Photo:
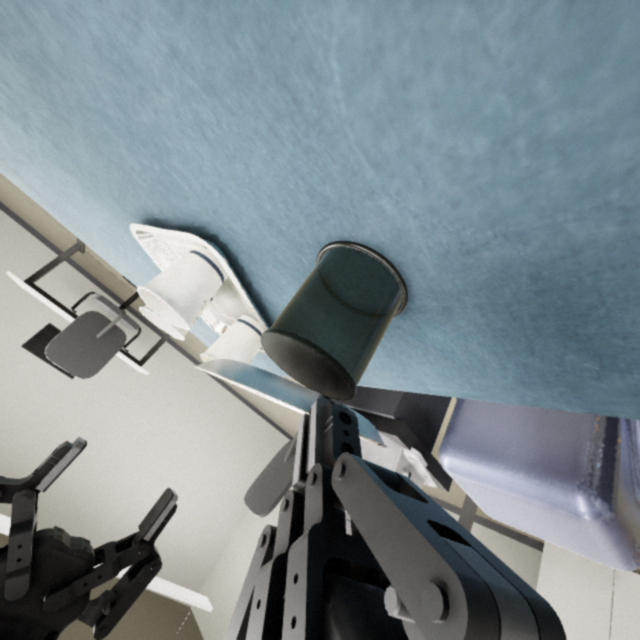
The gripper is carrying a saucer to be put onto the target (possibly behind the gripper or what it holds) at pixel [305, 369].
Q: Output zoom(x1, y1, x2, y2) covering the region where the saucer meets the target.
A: zoom(160, 280, 410, 530)
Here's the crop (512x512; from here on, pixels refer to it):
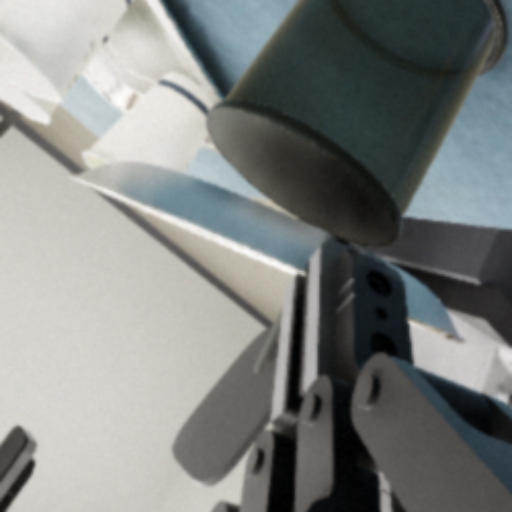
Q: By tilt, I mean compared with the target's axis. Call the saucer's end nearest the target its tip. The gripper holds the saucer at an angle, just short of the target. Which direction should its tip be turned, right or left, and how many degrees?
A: Right, 10 degrees
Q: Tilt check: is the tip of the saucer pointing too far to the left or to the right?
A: left
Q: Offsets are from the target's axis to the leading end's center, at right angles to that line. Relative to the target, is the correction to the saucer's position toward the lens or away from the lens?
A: Away from the lens
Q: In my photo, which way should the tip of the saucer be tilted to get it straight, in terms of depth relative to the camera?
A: Away from the camera
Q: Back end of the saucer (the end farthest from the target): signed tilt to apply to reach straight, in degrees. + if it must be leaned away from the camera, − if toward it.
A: -10°
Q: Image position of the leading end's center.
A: [280, 223]
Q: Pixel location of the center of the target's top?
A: [297, 182]
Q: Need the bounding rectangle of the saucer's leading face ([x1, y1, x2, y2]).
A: [136, 157, 427, 285]
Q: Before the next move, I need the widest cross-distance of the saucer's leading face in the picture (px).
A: 318
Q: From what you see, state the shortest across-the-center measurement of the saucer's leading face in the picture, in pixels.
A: 23
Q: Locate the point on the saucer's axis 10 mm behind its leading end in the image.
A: [268, 251]
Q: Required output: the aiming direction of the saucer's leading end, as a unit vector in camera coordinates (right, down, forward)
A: [0.38, -0.88, 0.29]
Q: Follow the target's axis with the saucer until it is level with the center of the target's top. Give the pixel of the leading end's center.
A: [308, 180]
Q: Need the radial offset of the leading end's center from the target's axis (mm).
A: 9.4
